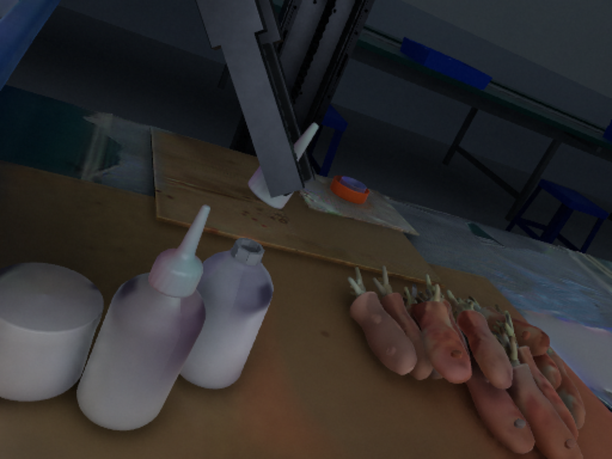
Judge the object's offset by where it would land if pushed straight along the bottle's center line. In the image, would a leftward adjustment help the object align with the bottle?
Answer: No
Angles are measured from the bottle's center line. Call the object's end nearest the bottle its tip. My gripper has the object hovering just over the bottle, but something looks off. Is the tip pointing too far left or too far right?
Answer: Too far left.
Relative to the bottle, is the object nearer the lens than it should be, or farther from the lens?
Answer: Nearer
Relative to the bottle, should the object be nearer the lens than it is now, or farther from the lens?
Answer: Farther
